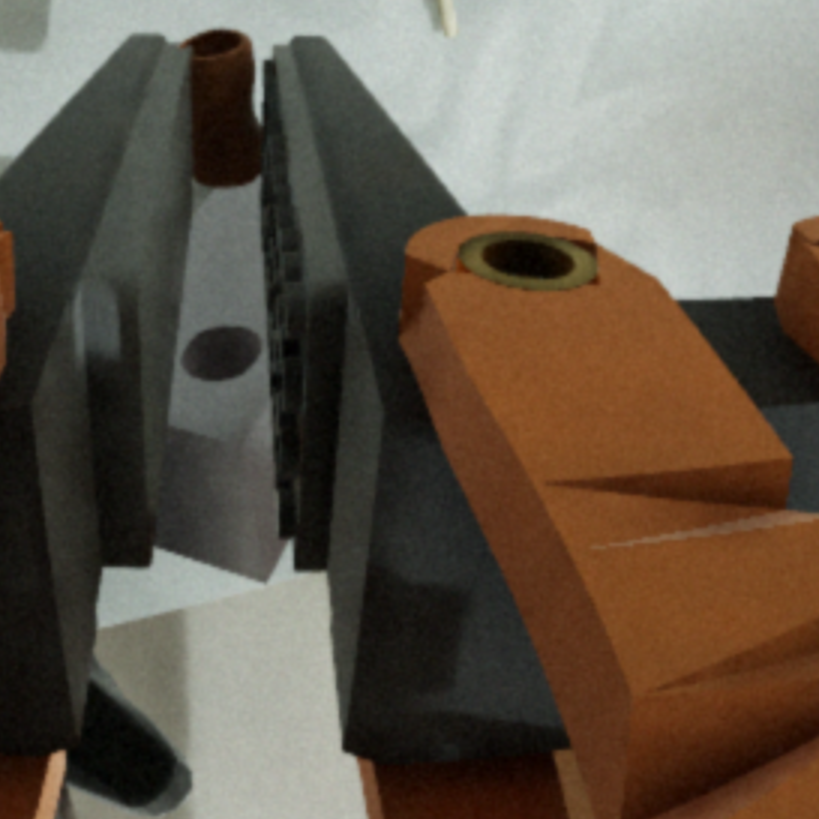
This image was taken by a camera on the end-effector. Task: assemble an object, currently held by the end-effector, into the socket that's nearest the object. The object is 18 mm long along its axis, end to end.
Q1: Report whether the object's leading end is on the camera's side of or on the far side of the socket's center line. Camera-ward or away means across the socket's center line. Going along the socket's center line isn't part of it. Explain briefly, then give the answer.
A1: Leading end at (230, 173), socket at (222, 352)
Gap along the axis ≈ 24.9 mm
Pushed straight in, it lands at (253, 325)
Its miss has a component of 21.7 px away from the camera
Scale that way ≈ 5.18 px/mm
Offset = 21.7 / 5.18 = 4.2 mm
Answer: far side

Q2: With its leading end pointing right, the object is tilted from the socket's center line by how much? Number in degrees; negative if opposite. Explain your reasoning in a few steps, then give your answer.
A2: Leading end at (230, 173)
10 mm back along its center line: (221, 101)
If it were straight, that would be at (220, 101)
The difference has a component of 1.3 px right
At about 8.83 px/mm, that's 1.3 / 8.83 = 0.1 mm
Its rear end leans asin(0.1 / 10) = 1° that way, so its leading end points left
Answer: -1
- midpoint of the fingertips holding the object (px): (226, 133)
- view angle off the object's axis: 55°
